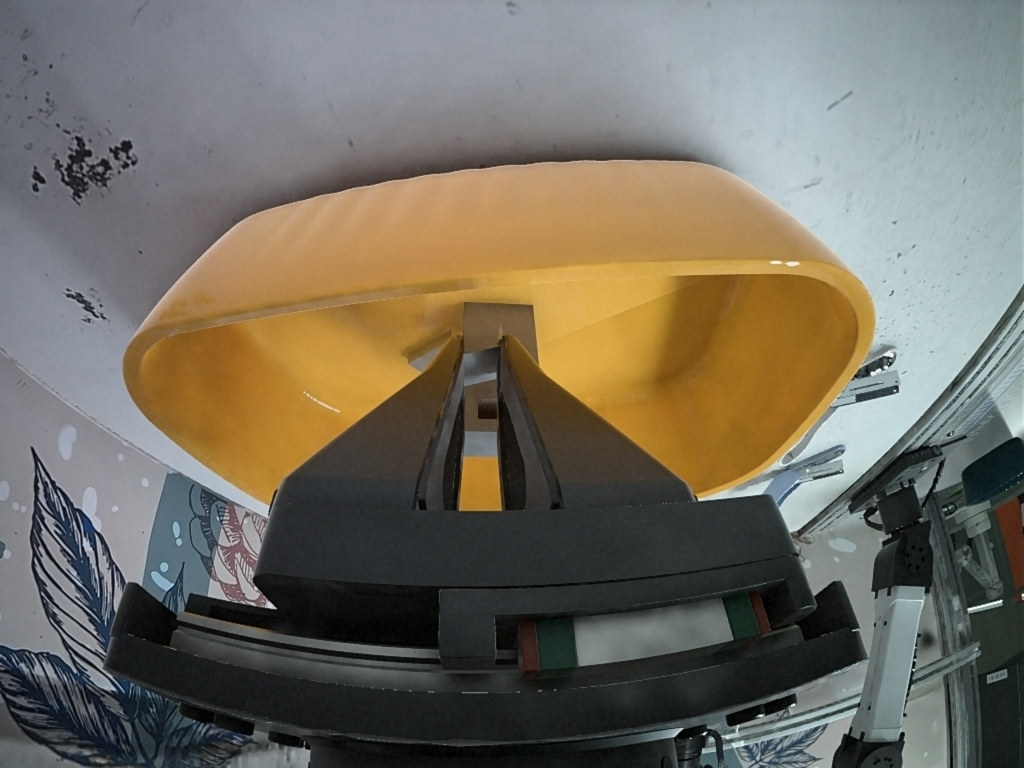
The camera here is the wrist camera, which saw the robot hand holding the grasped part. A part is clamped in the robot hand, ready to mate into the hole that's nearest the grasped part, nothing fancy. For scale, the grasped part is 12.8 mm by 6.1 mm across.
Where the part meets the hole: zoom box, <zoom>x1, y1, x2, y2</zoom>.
<zoom>410, 280, 580, 450</zoom>
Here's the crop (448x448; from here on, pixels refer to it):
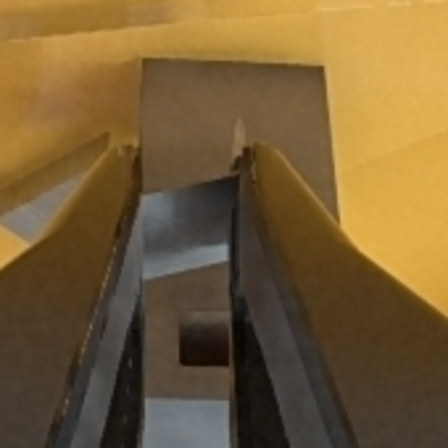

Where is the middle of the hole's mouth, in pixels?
(237, 339)

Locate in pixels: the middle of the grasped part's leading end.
(182, 246)

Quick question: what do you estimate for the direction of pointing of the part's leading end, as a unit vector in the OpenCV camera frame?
[-0.09, 0.32, 0.94]

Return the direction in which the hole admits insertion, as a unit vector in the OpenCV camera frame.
[-0.12, 0.55, 0.82]

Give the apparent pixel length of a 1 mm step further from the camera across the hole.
6.6

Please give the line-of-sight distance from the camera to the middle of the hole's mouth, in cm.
15.4 cm

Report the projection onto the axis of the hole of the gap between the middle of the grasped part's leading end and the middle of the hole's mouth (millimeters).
13.9 mm

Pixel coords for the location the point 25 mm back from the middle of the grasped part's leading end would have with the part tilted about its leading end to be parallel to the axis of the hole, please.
(196, 108)

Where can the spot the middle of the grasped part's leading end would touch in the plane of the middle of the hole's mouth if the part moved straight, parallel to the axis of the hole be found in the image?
(176, 307)

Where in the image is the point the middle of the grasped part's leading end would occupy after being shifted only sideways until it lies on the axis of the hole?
(247, 279)

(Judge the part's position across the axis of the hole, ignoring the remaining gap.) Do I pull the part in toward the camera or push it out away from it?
Pull it in toward the camera, 3.5 mm.

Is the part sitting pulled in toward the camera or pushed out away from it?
Pushed out away from the camera, 3.5 mm.

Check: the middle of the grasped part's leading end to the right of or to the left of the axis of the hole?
left

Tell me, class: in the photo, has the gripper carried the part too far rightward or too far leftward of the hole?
It has carried it too far leftward.

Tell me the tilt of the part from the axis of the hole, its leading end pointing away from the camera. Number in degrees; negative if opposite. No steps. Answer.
15

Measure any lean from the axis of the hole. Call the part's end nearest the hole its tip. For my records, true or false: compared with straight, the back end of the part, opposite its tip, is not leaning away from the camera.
True

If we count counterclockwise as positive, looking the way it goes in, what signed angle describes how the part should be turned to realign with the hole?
-15°
